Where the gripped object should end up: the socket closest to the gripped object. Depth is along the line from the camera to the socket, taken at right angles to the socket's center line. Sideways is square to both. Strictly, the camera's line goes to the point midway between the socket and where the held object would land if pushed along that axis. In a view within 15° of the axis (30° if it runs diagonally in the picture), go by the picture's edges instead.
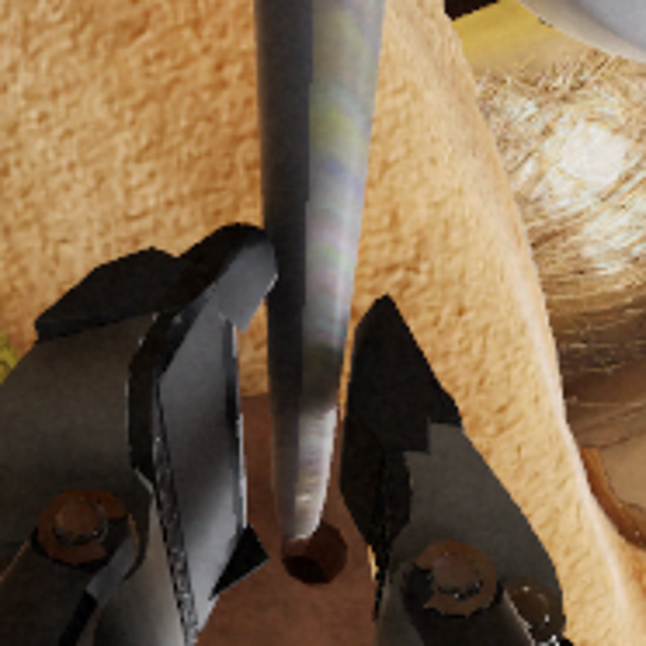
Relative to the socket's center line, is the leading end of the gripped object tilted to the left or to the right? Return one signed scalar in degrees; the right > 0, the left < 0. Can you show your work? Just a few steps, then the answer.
Leading end at (298, 519)
50 mm back along its center line: (302, 434)
If it were straight, that would be at (325, 439)
The difference has a component of 23.1 px to the left
At about 5.45 px/mm, that's 23.1 / 5.45 = 4.2 mm
Its back end leans asin(4.2 / 50) = 5° that way, so its leading end points to the right
So: 5
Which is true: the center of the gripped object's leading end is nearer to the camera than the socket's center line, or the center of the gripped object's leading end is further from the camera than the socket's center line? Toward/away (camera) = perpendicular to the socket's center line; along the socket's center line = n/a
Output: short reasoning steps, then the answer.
Leading end at (298, 519), socket at (313, 551)
Gap along the axis ≈ 1.0 mm
Pushed straight in, it lands at (297, 520)
Its miss has a component of 22.8 px further from the camera
Scale that way ≈ 4.0 px/mm
Offset = 22.8 / 4.0 = 5.7 mm
So: Further
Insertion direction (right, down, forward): [-0.06, 0.38, 0.92]
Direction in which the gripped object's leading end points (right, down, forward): [0.03, 0.40, 0.92]
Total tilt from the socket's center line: 5°
